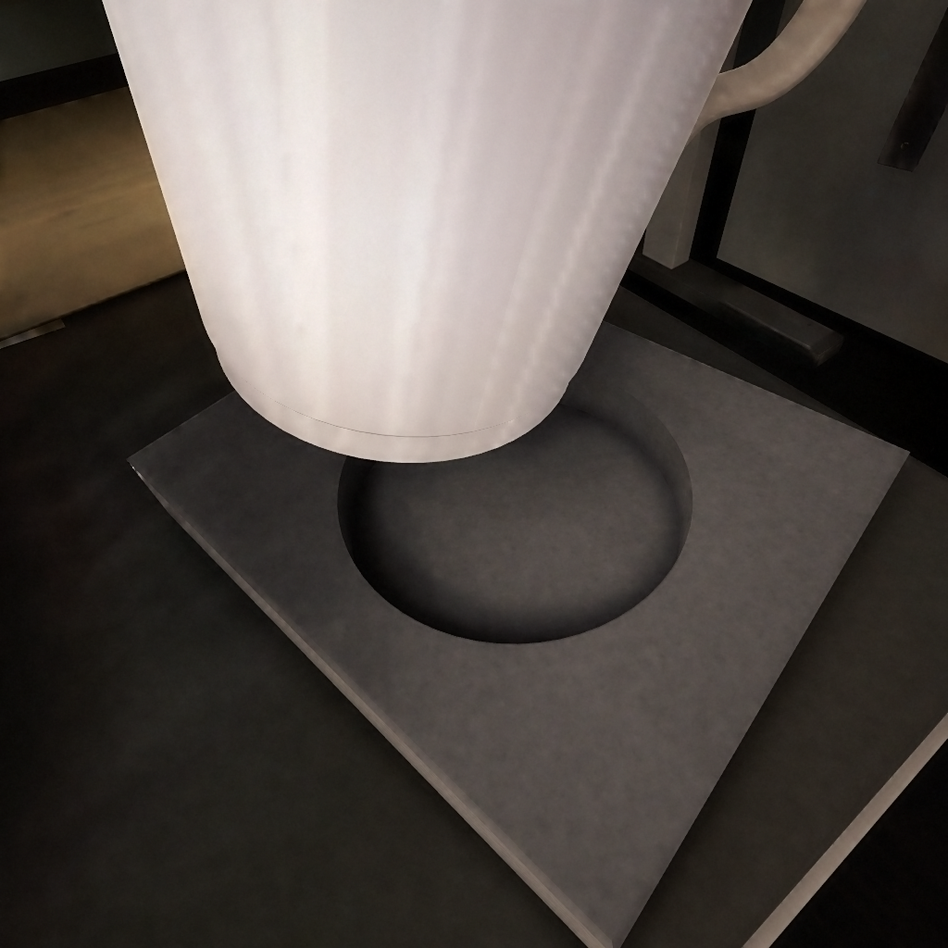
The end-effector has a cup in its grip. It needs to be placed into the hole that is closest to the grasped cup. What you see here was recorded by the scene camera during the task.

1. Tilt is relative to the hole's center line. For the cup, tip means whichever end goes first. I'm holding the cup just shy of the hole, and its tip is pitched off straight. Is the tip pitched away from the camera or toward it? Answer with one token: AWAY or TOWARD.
AWAY
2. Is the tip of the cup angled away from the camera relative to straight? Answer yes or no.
yes
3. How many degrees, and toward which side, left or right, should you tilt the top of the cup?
12 degrees, left
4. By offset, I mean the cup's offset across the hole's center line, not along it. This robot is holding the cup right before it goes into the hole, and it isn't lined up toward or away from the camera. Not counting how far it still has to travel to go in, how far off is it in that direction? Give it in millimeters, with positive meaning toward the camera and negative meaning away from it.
-19.2 mm
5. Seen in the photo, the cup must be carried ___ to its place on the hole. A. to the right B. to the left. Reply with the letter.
A
